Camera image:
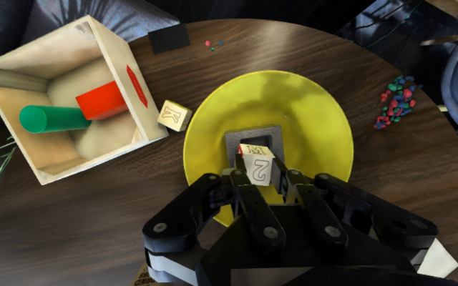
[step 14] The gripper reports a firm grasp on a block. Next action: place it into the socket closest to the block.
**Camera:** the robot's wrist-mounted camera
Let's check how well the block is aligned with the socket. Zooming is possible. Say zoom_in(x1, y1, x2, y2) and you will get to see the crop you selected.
zoom_in(190, 100, 290, 200)
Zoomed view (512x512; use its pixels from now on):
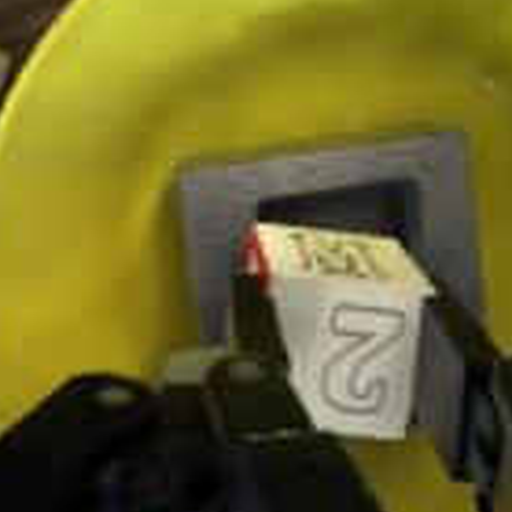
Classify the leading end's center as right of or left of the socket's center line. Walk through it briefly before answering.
Leading end at (313,296), socket at (345,264)
Gap along the axis ≈ 15.2 mm
Pushed straight in, it lands at (305,280)
Its miss has a component of 39.7 px left
Scale that way ≈ 4.39 px/mm
Offset = 39.7 / 4.39 = 9.0 mm
Answer: left
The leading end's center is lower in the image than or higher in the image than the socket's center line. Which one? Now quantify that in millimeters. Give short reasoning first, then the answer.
Leading end at (313,296), socket at (345,264)
Gap along the axis ≈ 15.2 mm
Pushed straight in, it lands at (305,280)
Its miss has a component of 16.4 px down in the image
Scale that way ≈ 4.27 px/mm
Offset = 16.4 / 4.27 = 3.8 mm
Answer: lower, 3.8 mm
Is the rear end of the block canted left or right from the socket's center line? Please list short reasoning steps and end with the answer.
Leading end at (313,296)
30 mm back along its center line: (340,356)
If it were straight, that would be at (333,335)
The difference has a component of 7.7 px right
At about 5.61 px/mm, that's 7.7 / 5.61 = 1.4 mm
Its rear end leans asin(1.4 / 30) = 3° that way, so its leading end points left
Answer: right
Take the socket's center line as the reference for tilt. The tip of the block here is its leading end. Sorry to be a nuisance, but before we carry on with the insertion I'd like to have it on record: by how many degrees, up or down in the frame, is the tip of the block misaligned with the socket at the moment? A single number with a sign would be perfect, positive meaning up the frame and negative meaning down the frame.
+8°
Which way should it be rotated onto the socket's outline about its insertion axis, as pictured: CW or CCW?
CCW
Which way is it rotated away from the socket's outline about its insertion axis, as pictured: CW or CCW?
CW
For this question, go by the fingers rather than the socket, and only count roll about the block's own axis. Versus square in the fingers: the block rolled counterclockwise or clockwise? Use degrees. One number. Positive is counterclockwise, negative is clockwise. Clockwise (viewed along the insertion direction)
-7
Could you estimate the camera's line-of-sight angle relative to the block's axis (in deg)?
23°
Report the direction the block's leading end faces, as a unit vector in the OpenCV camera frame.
[-0.04, -0.28, 0.96]
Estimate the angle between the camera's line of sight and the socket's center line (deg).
15°
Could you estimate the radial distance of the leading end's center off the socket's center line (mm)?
9.8 mm
